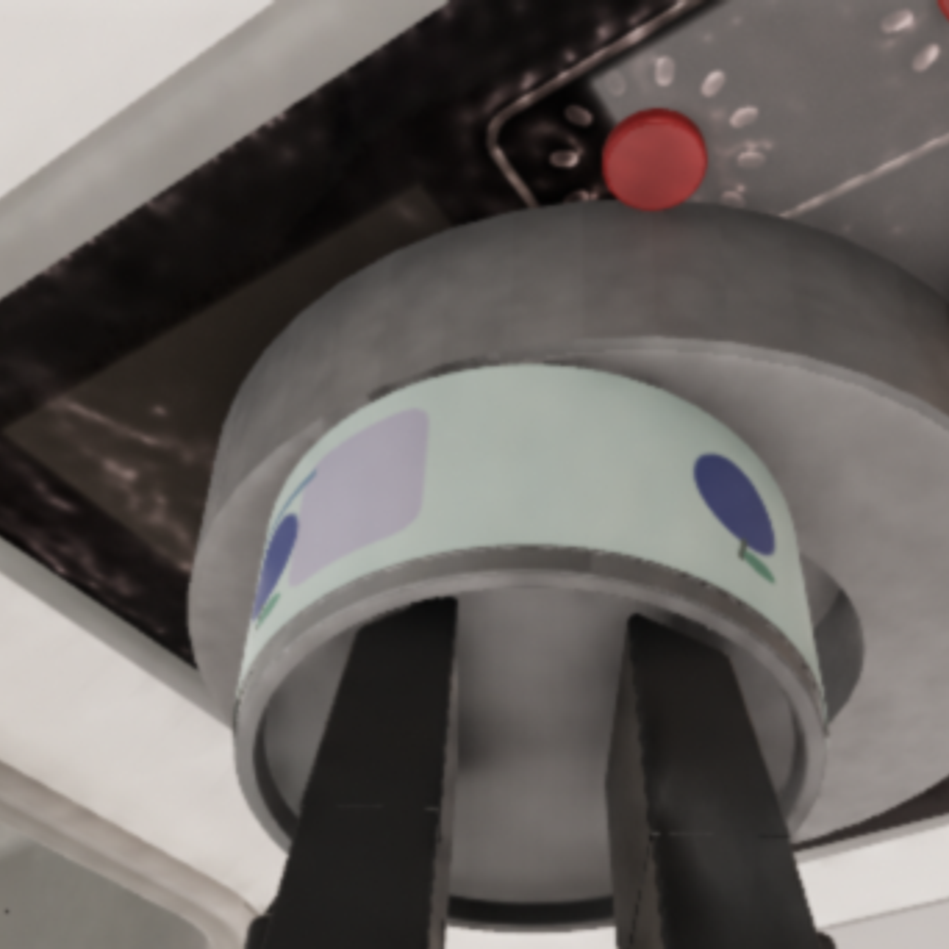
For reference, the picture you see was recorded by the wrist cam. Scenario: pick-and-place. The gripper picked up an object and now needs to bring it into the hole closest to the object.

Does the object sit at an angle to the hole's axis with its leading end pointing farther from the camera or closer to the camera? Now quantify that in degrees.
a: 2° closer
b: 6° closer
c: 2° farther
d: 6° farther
d
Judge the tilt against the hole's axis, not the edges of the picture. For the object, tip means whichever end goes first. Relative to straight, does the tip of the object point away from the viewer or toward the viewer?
away
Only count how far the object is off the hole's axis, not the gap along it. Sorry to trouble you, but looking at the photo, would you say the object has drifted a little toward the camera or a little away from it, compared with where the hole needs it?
toward
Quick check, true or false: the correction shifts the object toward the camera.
False
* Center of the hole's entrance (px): [617, 673]
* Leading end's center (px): [530, 585]
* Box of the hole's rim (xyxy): [377, 509, 863, 796]
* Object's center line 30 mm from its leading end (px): [529, 782]
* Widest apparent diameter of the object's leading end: 531 px
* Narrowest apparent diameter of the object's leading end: 382 px
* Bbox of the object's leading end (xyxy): [266, 364, 796, 748]
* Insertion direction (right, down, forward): [0.02, -0.83, 0.56]
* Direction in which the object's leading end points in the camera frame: [0.01, -0.76, 0.64]
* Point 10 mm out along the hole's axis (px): [619, 734]
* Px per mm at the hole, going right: 7.2
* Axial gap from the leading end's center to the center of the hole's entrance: 5.2 mm
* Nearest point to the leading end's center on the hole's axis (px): [618, 704]
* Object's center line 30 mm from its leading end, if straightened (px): [525, 798]
